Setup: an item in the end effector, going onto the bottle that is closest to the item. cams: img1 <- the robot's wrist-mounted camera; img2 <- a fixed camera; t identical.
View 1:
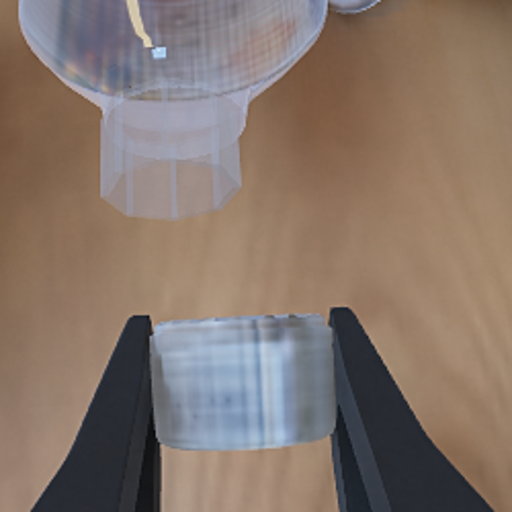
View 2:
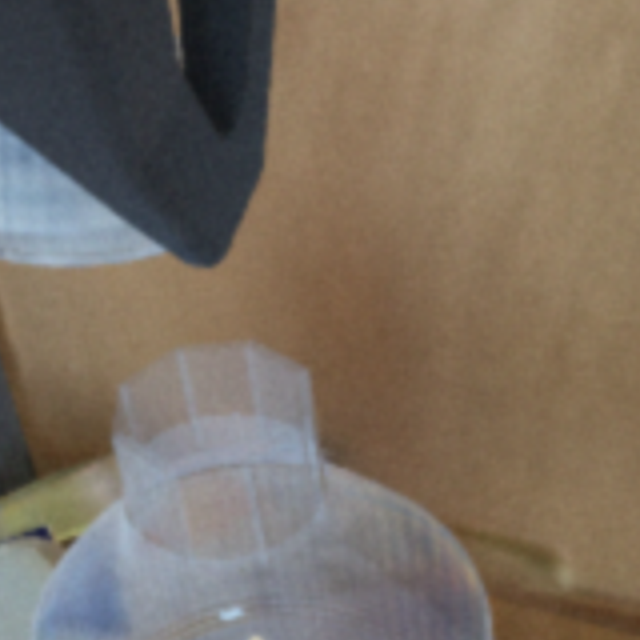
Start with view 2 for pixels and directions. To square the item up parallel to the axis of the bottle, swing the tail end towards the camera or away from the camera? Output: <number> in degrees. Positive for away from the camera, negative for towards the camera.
-13

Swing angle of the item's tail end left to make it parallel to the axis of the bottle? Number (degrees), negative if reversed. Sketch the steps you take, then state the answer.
Leading end at [83, 228]
10 mm back along its center line: [79, 138]
If it were straight, that would be at [64, 148]
The difference has a component of 16.4 px right
At about 9.49 px/mm, that's 16.4 / 9.49 = 1.7 mm
Its tail end leans asin(1.7 / 10) = 10° that way, so its leading end points left
Answer: 10

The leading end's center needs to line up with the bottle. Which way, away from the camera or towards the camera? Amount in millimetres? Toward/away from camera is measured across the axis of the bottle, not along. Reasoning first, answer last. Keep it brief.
View 2: leading end at [83, 228], bottle at [210, 402]
View 1: leading end at [239, 318], bottle at [170, 191]
Let g be the gap along the axis, d the offset away from view 2's camera, and s the offset to the right in view 2
s ≈ -9.5 mm
In view 2 it looks 20.9 mm out along the axis: 0.77 g + 0.64 d + 0.03 s = 20.9
In view 1 it looks 10.1 mm across the axis (right is positive): 0.61 d - 0.8 s = 10.1
Solving: g = 24.1 mm, d = 4.1 mm
Answer: Towards, 4.1 mm
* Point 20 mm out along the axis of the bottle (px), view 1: [174, 302]
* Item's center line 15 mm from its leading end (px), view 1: [244, 412]
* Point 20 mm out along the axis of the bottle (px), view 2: [182, 259]
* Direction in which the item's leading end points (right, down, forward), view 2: [0.07, 0.95, 0.31]
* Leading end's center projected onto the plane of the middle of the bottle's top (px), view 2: [125, 397]
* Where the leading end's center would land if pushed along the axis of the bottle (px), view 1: [230, 182]

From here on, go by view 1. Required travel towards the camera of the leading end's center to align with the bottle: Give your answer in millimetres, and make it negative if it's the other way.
-2.1
